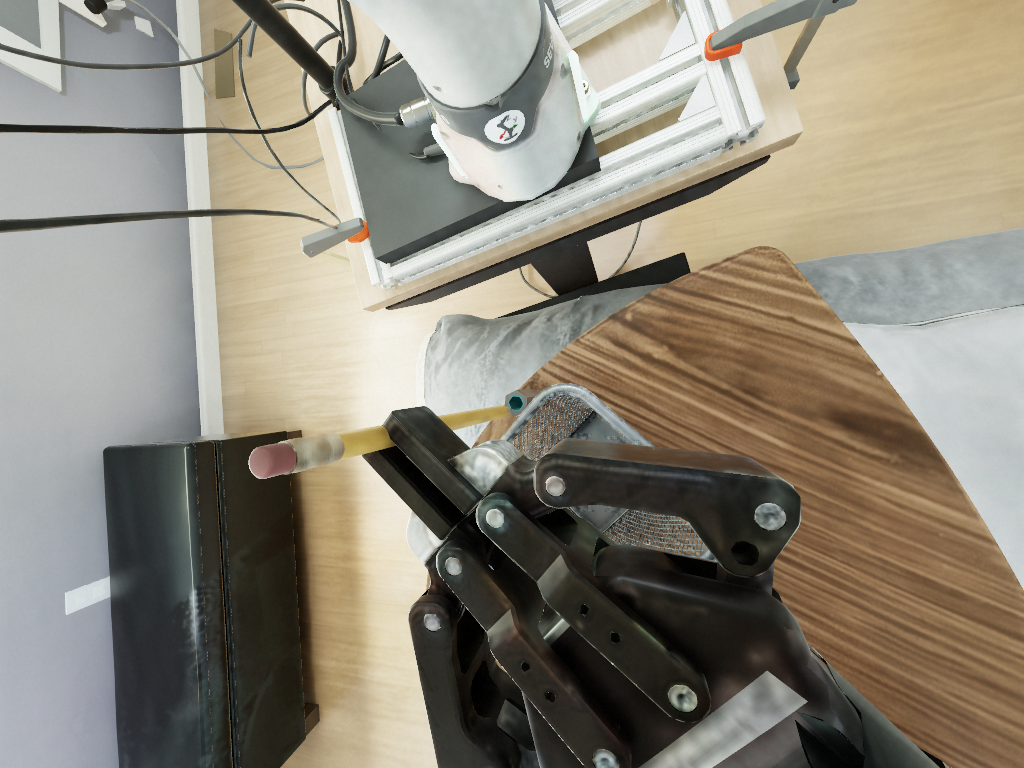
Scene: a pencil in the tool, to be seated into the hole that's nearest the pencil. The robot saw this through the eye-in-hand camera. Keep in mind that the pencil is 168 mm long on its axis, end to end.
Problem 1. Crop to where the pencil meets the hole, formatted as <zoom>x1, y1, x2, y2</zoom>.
<zoom>480, 360, 580, 460</zoom>
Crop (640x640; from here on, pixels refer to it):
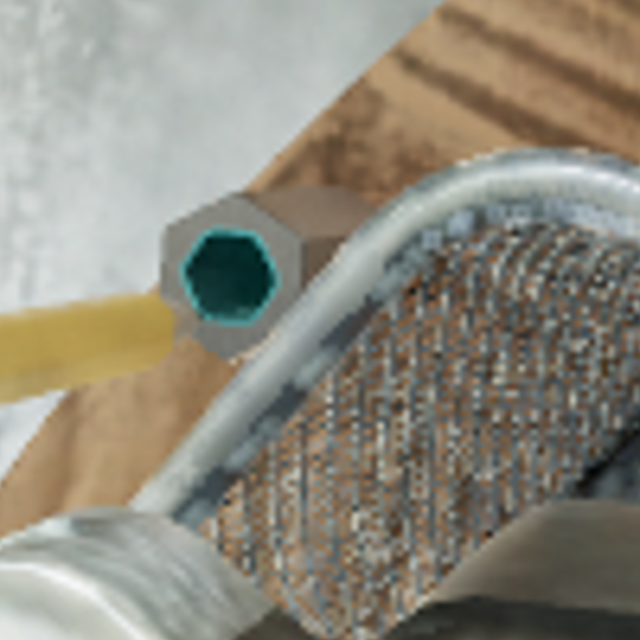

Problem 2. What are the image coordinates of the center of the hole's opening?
(229, 276)

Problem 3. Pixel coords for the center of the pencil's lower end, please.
(198, 317)

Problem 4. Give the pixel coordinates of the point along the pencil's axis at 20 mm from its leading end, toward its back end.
(130, 331)

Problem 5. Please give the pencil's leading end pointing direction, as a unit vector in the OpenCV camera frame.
[0.31, 0.00, 0.95]

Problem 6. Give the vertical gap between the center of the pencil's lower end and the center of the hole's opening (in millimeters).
7.2

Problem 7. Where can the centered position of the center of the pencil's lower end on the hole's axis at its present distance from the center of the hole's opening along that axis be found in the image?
(207, 279)

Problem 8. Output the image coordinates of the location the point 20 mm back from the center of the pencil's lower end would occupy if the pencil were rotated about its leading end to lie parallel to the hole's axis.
(131, 329)

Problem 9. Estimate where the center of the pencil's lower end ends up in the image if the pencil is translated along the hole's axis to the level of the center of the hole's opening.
(220, 312)

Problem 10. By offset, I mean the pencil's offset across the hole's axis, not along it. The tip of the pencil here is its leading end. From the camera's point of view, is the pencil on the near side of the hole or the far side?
The far side.

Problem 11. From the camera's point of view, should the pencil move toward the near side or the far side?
Toward the near side.
